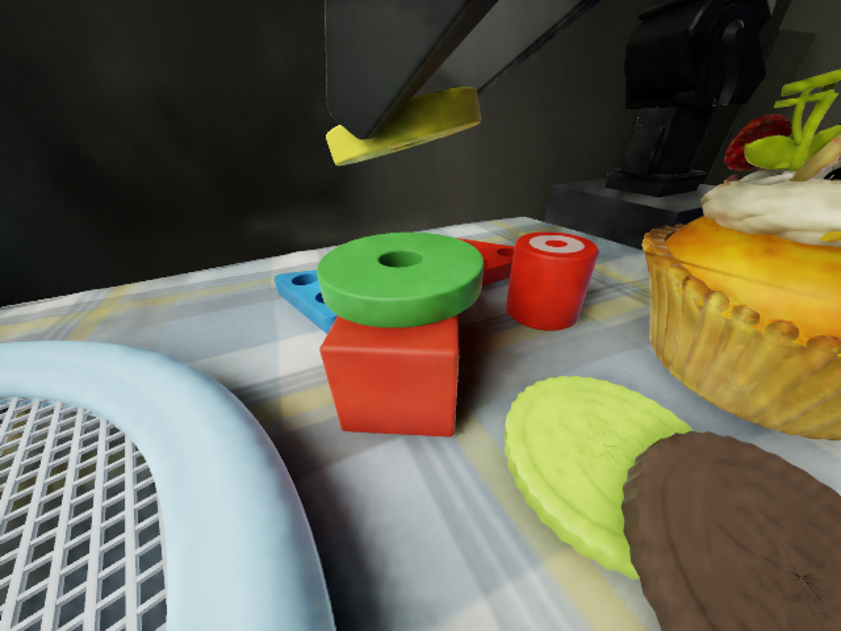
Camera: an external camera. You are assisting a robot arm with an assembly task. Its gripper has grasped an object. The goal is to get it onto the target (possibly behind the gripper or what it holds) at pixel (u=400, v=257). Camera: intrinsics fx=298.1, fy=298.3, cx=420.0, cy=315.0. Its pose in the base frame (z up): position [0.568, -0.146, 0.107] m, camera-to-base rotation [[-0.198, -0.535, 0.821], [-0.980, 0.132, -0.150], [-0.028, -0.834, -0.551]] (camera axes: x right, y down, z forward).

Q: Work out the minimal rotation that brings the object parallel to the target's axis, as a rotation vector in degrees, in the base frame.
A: [12, -8, 0]
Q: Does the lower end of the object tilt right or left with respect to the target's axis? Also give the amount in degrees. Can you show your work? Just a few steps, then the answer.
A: Lower end at (407, 145)
10 mm back along its center line: (397, 106)
If it were straight, that would be at (405, 104)
The difference has a component of 7.8 px left
At about 3.55 px/mm, that's 7.8 / 3.55 = 2.2 mm
Its top leans asin(2.2 / 10) = 13° that way, so its lower end points right
Answer: right, 13 degrees
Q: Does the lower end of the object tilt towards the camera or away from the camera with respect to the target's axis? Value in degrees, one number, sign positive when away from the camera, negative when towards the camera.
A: -6
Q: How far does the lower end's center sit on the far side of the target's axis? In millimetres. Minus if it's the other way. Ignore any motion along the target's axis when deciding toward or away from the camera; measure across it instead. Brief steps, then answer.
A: Lower end at (407, 145), target at (400, 257)
Gap along the axis ≈ 24.3 mm
Pushed straight on, it lands at (410, 227)
Its miss has a component of 29.4 px away from the camera
Scale that way ≈ 1.11 px/mm
Offset = 29.4 / 1.11 = 26.5 mm
Answer: 26.5
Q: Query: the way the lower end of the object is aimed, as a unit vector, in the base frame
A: [-0.13, -0.20, -0.97]
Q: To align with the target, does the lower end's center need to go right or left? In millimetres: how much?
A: left, 3.5 mm
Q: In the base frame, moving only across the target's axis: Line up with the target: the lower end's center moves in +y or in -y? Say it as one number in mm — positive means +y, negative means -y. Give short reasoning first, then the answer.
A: Move right ≈ -3.5 mm, along [-0.14, -0.99, 0.00]
Move away from the camera ≈ -26.5 mm, along [0.99, -0.14, 0.00]
y: -3.5 × -0.99 + -26.5 × -0.14 = 7.2 mm
Answer: 7.2
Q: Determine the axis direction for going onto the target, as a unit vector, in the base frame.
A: [0.00, 0.00, -1.00]
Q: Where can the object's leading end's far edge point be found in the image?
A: (407, 148)
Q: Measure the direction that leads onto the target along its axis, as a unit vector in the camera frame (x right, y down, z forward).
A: [0.03, 0.83, 0.55]
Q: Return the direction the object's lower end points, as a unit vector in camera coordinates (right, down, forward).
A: [0.25, 0.85, 0.45]
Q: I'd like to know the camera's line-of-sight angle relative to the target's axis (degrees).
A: 68 degrees
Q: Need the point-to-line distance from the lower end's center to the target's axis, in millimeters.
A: 26.8 mm
